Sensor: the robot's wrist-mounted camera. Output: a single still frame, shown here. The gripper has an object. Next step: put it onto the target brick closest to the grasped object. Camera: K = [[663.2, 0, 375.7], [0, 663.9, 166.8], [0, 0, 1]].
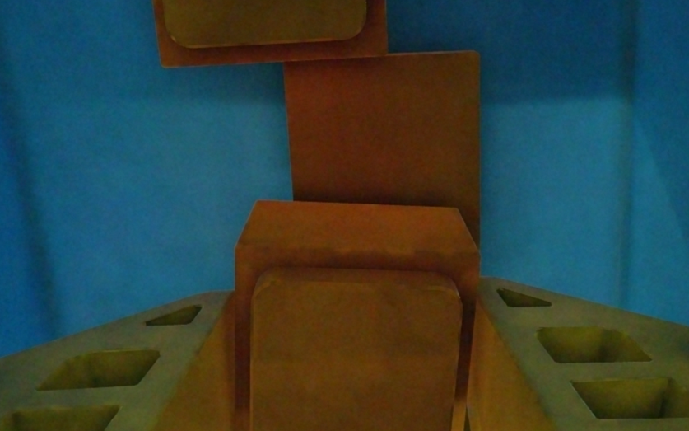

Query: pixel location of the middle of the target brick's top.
(388, 242)
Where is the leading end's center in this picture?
(353, 296)
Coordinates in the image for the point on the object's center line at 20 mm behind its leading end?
(353, 363)
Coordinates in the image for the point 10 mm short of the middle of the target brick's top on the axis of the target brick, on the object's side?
(390, 265)
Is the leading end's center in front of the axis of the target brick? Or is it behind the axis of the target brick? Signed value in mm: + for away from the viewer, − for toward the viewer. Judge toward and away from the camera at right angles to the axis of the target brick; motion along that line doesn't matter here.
+6.0
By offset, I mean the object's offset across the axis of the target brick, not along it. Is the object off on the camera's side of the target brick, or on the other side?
the other side
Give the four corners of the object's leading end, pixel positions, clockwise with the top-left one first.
(255, 199), (458, 207), (442, 386), (253, 381)
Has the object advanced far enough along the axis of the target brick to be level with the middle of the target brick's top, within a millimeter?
No
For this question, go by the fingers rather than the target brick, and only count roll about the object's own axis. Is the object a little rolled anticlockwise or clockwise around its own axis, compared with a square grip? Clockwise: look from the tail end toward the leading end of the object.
Clockwise
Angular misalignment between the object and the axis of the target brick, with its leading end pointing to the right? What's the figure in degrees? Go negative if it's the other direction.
-1
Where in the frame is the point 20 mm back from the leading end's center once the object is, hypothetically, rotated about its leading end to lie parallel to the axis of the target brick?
(350, 362)
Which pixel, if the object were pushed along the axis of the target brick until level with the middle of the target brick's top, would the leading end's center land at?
(354, 275)
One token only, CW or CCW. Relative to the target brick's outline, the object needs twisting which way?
CCW
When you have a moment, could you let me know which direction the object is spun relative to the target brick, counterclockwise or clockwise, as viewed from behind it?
Clockwise
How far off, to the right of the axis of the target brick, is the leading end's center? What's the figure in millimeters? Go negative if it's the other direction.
-6.0
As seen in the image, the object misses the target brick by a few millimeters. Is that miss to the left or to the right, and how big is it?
To the left, 6.0 mm
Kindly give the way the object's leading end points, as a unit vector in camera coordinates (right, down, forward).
[-0.04, -0.25, 0.97]
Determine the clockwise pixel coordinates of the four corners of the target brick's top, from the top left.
(281, 59), (481, 50), (481, 402), (307, 410)
